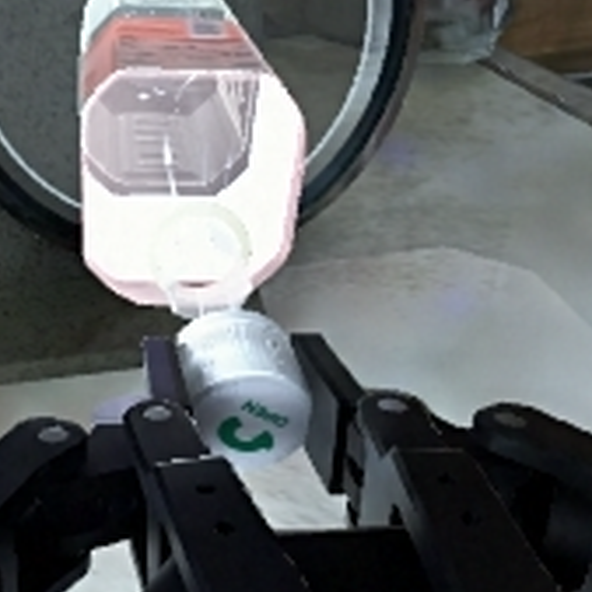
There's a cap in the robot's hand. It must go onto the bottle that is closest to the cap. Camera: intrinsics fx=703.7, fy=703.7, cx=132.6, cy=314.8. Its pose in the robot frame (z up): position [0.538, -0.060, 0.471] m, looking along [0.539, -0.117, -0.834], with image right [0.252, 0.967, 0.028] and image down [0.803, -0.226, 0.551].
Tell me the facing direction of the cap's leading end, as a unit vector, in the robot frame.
[-0.02, -0.02, -1.00]

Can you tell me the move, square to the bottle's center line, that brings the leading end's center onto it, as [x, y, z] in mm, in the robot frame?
[-2.0, -0.5, 0.0]

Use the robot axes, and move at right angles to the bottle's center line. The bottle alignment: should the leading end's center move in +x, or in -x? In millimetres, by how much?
-x, 2.0 mm

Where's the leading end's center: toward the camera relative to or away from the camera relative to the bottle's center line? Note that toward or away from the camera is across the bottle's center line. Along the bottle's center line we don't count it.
away

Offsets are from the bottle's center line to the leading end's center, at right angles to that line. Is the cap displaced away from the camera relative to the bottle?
Yes

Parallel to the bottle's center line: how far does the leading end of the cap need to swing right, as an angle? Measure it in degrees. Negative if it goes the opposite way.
+0.9

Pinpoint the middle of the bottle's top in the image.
[208, 287]

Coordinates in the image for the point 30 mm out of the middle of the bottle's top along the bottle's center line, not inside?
[222, 351]

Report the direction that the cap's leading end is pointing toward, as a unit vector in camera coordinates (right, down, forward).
[-0.05, -0.56, 0.83]

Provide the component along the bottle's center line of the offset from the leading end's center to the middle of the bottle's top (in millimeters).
31.8 mm

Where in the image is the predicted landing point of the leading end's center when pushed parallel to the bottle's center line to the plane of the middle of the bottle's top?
[211, 293]
